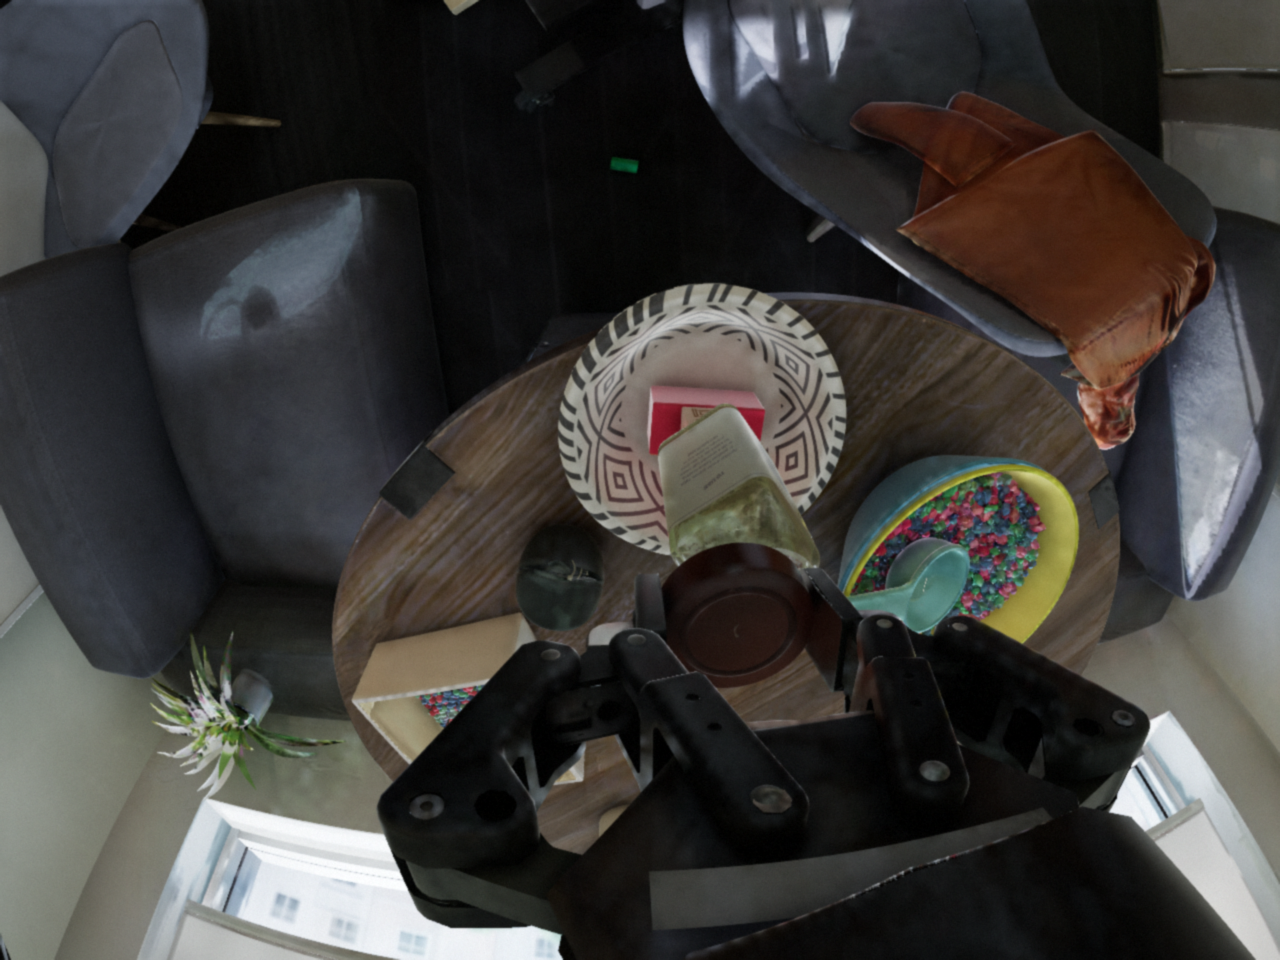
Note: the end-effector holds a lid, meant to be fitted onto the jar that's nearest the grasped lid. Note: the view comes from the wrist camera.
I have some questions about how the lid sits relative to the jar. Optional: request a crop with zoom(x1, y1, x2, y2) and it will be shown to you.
zoom(550, 400, 910, 760)
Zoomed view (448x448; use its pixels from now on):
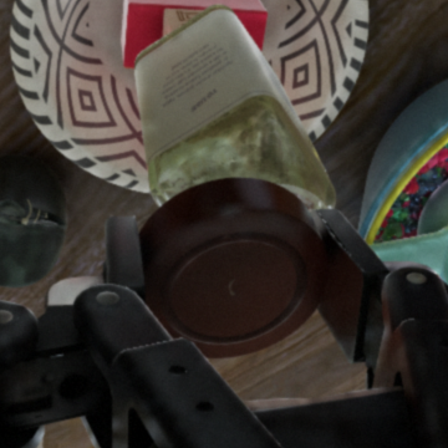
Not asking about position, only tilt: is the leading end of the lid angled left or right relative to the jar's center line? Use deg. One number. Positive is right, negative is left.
-1
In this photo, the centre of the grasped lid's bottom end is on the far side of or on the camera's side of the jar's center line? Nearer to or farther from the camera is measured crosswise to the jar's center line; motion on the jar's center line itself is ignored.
camera's side
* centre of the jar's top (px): (262, 245)
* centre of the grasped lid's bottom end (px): (225, 256)
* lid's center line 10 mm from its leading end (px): (232, 285)
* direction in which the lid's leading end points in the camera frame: [-0.04, -0.46, 0.89]
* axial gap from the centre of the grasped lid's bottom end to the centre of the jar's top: 10.6 mm
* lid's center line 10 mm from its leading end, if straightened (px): (232, 285)
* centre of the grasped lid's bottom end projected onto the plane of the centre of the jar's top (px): (218, 228)
